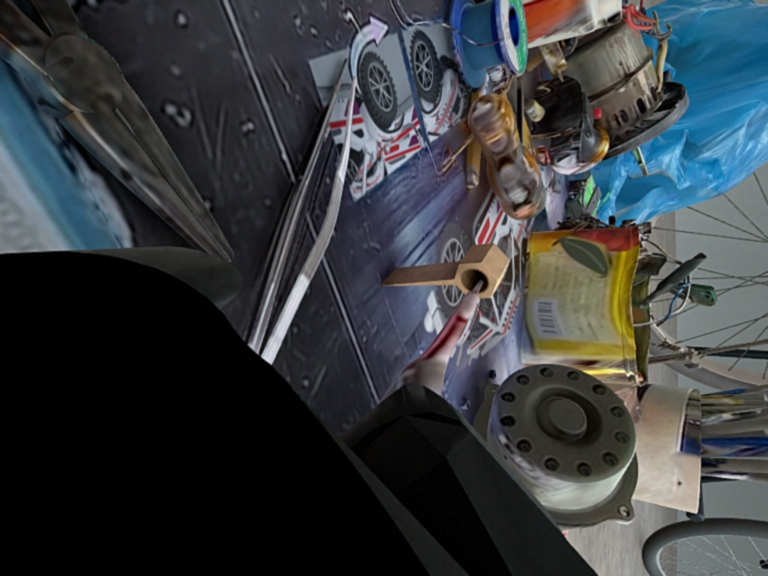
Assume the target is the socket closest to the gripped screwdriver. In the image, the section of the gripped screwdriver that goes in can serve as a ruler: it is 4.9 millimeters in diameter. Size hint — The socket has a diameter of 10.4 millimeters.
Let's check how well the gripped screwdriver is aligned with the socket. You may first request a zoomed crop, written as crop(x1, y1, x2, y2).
crop(430, 240, 530, 340)
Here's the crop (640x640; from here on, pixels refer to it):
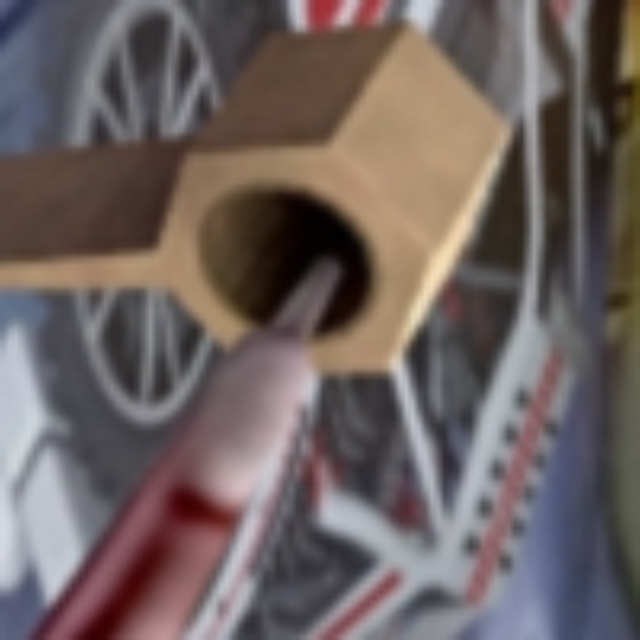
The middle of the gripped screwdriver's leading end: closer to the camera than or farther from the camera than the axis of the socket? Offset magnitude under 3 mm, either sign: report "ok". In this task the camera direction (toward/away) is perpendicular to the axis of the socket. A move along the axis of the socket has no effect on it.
ok
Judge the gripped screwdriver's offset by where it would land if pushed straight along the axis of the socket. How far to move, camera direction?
2 mm away from the camera.
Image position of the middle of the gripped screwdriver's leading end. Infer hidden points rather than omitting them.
(329, 265)
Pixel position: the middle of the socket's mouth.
(287, 264)
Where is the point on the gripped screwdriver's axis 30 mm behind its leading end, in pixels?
(161, 550)
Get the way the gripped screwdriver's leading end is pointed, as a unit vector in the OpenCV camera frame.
[0.45, -0.52, 0.73]
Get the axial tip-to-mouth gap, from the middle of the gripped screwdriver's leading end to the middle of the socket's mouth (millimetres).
1 mm
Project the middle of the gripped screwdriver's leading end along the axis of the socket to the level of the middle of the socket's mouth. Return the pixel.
(332, 260)
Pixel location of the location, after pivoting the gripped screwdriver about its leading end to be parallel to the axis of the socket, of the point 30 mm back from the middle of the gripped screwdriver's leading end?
(152, 548)
